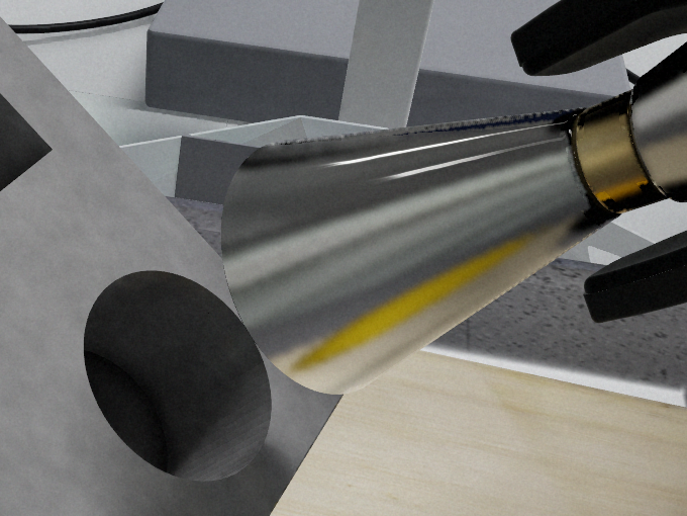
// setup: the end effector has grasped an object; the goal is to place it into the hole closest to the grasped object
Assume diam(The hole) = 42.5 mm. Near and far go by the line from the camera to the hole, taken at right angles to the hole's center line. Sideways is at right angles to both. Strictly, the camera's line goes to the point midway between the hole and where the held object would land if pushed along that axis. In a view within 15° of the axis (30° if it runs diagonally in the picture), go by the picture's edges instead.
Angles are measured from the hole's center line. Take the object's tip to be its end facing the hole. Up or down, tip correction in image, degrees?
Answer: Down 11°
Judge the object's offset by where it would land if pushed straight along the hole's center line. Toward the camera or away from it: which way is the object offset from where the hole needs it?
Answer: Away
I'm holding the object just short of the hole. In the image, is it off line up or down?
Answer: up
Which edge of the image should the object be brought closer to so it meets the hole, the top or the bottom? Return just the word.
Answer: bottom
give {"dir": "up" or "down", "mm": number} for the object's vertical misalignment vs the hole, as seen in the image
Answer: {"dir": "up", "mm": 1.9}
